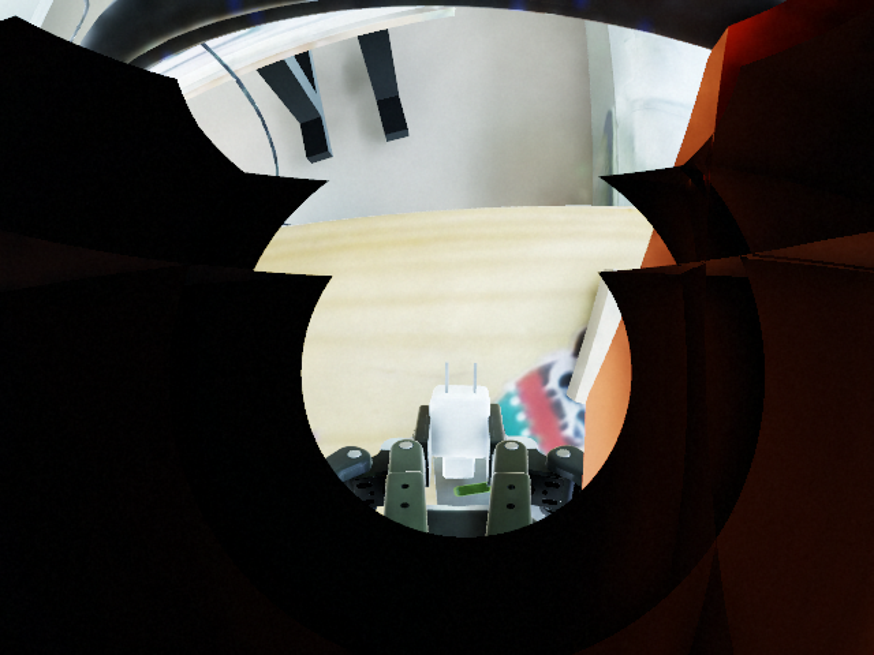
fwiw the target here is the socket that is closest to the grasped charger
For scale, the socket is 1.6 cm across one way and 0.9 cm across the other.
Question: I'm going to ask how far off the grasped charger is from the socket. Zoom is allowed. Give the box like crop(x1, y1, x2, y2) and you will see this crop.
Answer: crop(360, 350, 540, 530)
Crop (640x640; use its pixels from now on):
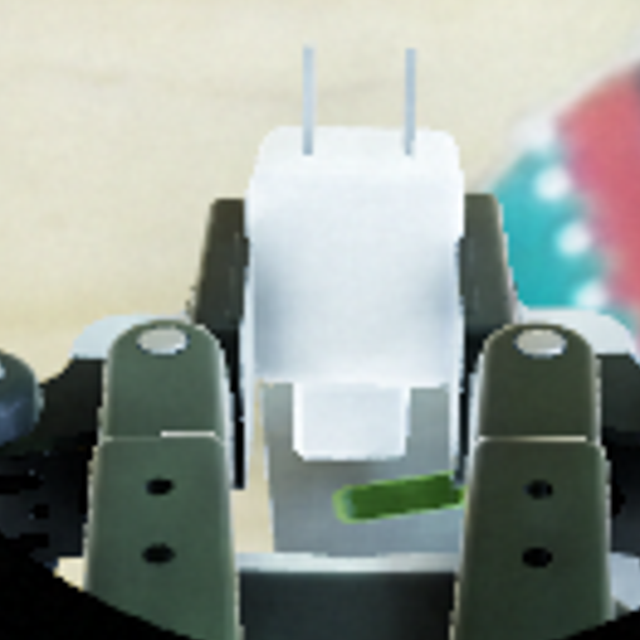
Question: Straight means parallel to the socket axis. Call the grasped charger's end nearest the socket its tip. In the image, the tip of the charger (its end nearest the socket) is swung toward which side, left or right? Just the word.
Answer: left
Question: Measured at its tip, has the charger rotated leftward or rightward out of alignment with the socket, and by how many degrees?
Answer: Leftward, 8°
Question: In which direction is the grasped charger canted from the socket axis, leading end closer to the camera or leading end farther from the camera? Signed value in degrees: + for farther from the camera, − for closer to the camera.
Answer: +1
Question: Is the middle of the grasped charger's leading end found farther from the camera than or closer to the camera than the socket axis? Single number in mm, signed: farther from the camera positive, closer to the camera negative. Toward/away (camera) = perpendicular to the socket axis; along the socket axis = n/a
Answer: +6.7
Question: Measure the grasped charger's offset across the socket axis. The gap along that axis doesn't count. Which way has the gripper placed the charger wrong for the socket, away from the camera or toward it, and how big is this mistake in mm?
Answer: Away from the camera, 6.7 mm.
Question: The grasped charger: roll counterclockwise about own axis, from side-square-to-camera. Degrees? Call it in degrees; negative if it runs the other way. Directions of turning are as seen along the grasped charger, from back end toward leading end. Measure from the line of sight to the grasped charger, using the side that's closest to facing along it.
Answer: -1
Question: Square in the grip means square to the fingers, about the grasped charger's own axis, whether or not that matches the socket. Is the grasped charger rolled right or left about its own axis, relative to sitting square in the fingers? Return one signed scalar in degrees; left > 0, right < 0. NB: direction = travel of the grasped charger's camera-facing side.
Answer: +1
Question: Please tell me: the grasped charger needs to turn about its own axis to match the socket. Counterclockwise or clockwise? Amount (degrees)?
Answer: Counterclockwise, 7°
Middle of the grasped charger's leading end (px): (349,449)
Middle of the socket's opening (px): (403,496)
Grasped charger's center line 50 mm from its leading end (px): (359,96)
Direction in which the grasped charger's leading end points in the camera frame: [-0.01, 0.99, 0.12]
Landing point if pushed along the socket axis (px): (353,479)
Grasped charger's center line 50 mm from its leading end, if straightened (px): (305,98)
